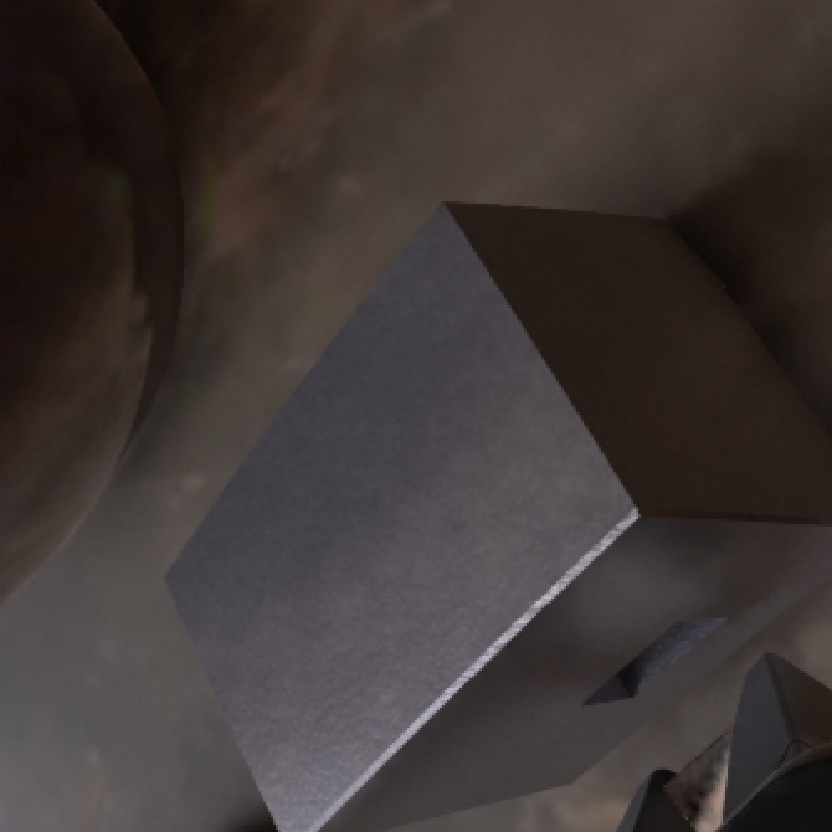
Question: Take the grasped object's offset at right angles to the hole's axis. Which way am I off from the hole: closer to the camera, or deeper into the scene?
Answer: Closer to the camera.
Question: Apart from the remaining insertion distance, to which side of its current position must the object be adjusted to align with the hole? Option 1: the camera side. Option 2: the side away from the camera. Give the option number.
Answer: 2
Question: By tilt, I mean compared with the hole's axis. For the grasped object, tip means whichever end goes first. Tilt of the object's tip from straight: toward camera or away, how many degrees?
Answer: Toward, 3°
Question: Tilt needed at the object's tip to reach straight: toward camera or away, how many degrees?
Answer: Away, 3°
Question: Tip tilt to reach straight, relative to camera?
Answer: 3° away from the camera.
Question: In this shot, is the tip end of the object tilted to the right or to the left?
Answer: It's tilted to the left.
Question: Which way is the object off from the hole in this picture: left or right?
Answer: right
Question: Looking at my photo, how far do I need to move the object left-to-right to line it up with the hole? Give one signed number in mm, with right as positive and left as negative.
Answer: -3.4 mm
